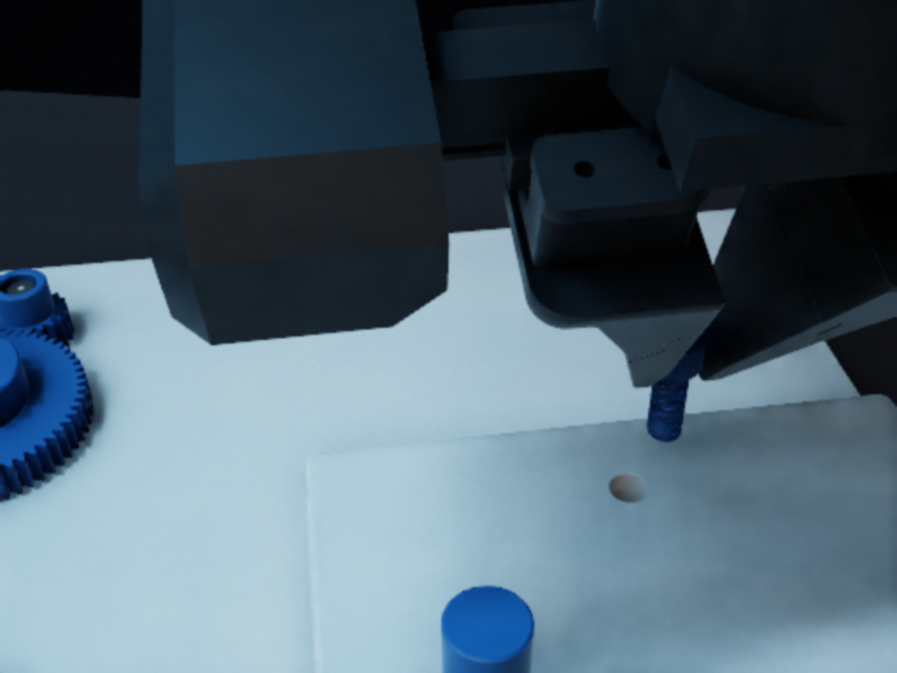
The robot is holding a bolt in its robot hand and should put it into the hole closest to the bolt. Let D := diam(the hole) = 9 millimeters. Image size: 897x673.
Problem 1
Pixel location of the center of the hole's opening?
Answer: x=628, y=487
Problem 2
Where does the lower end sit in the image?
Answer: x=663, y=429
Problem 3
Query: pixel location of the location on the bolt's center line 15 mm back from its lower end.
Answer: x=670, y=380
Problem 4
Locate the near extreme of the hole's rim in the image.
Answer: x=626, y=501
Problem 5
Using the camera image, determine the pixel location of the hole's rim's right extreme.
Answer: x=648, y=490
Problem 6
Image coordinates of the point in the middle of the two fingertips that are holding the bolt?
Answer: x=665, y=369
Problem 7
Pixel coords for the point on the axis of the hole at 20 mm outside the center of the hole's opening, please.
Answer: x=637, y=425
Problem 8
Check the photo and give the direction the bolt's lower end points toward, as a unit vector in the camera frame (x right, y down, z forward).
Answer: [0.03, 0.77, 0.63]
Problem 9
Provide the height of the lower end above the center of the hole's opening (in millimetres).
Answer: 14.4 mm
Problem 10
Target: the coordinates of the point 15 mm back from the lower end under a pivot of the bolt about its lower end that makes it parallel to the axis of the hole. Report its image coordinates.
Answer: x=671, y=380
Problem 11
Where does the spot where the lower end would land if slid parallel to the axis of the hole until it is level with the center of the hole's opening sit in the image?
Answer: x=656, y=473
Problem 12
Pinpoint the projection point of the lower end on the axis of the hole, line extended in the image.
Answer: x=634, y=443
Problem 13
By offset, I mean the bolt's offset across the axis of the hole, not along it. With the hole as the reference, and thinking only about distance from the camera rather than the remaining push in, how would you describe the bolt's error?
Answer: Further from the camera than the target
